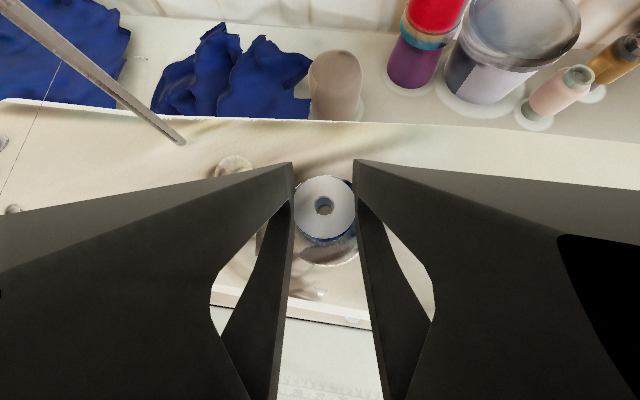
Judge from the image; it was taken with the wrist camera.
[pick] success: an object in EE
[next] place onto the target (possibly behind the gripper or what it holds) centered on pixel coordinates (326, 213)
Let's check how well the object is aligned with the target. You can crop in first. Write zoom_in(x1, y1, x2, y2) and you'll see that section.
zoom_in(270, 150, 380, 260)
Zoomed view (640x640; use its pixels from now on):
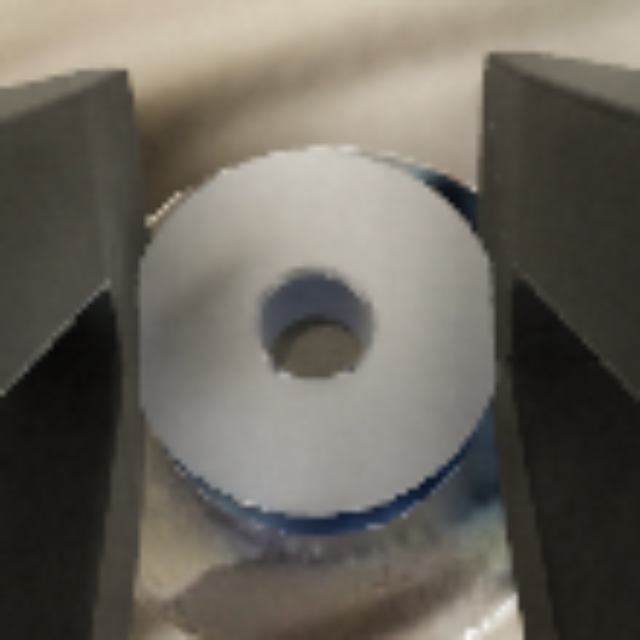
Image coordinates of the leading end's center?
(316, 364)
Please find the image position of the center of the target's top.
(328, 370)
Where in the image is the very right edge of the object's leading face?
(489, 363)
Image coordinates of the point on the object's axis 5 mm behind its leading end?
(315, 342)
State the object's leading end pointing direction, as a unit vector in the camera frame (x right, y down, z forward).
[0.04, 0.30, 0.95]
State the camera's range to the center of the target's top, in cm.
9.2 cm
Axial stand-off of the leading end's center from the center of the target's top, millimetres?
Hard to tell when looking along the axis: probably 0 to 5 mm. A look from the side would help.
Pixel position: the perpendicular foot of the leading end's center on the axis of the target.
(328, 367)
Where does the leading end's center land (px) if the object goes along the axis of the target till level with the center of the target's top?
(317, 368)
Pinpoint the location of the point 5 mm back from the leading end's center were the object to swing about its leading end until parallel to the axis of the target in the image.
(315, 348)
